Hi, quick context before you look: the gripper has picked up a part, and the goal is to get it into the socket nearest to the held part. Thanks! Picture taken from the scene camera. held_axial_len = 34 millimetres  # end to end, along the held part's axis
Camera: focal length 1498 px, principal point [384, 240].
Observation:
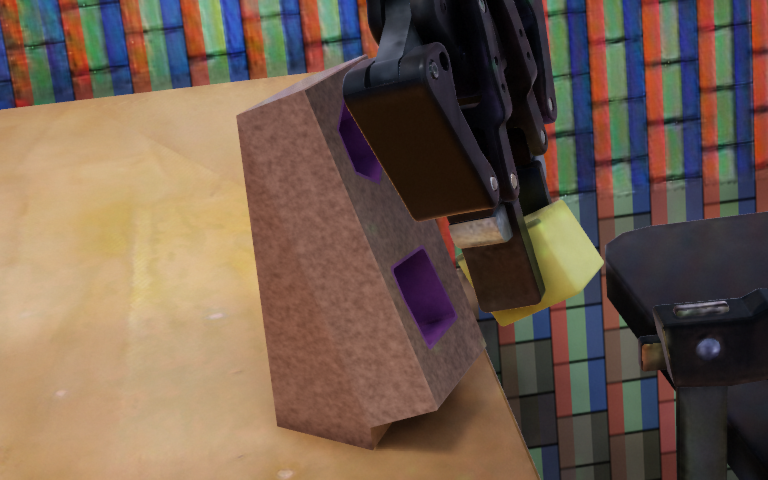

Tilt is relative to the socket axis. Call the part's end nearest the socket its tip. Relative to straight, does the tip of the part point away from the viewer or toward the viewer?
away

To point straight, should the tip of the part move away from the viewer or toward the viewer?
toward

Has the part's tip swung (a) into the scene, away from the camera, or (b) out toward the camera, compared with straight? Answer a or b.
a

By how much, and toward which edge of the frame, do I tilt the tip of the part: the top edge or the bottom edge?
7° toward the top edge

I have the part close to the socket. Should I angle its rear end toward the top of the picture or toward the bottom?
Bottom

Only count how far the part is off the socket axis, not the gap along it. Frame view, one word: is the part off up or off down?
down
